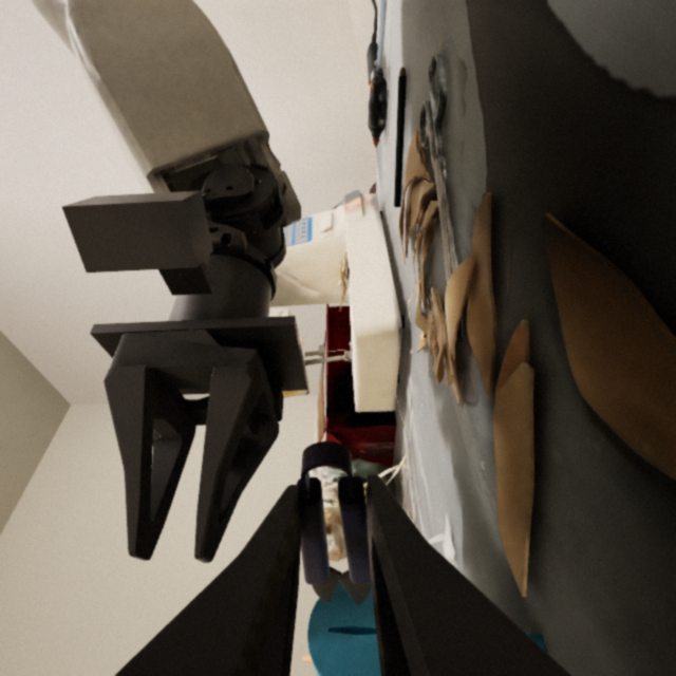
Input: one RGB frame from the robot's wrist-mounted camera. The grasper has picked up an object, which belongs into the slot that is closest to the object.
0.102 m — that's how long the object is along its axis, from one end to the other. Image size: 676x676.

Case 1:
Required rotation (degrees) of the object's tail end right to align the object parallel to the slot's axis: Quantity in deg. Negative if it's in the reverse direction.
0

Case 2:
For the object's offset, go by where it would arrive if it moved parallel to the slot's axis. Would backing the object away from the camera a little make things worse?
Yes

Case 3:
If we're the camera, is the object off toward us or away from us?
away from us

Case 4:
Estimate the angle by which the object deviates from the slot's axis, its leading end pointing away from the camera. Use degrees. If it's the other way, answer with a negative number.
0

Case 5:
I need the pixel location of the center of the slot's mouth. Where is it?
(356, 630)

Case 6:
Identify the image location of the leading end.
(343, 605)

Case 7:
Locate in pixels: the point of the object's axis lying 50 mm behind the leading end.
(337, 550)

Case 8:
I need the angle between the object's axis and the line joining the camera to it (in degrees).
17°

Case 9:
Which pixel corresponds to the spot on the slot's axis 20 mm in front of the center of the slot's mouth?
(354, 613)

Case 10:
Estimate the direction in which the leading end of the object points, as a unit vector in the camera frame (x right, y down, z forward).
[0.05, 0.78, 0.62]

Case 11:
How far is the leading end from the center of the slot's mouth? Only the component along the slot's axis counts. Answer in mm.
Hard to tell when looking along the axis: probably 0 to 17 mm. A side view would help.

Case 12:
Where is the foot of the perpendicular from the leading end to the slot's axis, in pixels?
(355, 618)

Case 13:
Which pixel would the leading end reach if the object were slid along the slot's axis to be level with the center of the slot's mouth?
(345, 618)
